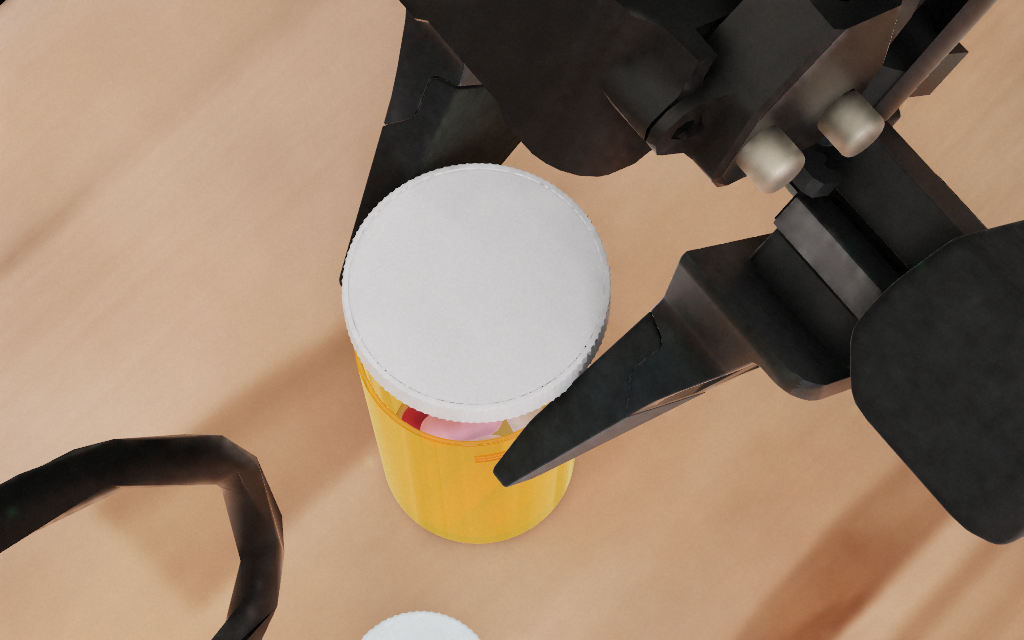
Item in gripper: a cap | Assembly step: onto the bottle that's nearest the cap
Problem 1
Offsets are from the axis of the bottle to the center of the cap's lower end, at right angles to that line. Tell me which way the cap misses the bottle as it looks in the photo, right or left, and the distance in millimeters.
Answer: Right, 1.7 millimeters
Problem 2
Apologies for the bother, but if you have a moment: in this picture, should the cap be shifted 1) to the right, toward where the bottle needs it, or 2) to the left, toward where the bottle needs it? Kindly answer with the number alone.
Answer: 2
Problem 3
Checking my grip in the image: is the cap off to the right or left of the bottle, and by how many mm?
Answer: Right, 1.7 mm
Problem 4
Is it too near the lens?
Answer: No
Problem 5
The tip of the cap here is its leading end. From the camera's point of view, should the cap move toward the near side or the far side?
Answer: Toward the near side.
